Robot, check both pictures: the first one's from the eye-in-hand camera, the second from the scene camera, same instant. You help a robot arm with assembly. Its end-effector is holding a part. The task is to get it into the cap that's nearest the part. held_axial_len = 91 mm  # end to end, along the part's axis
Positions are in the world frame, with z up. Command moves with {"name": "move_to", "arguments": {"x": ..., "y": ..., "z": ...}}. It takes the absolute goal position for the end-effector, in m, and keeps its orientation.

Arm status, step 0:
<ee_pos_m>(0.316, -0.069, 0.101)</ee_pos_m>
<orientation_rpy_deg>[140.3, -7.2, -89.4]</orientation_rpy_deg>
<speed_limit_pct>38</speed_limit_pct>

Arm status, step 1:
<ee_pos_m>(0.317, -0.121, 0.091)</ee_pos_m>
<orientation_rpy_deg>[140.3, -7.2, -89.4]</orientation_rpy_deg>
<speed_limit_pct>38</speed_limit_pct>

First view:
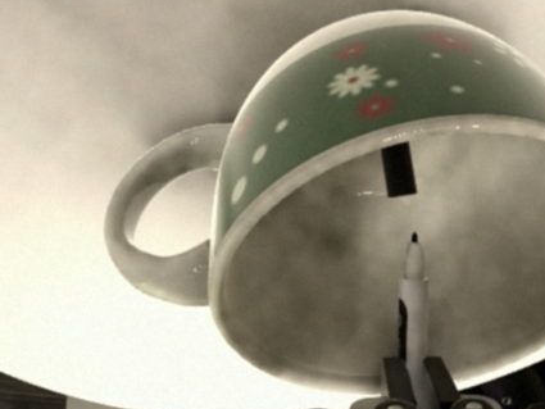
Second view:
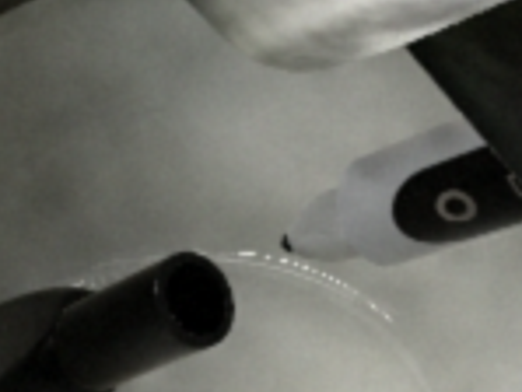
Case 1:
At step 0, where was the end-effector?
(0.316, -0.069, 0.101)
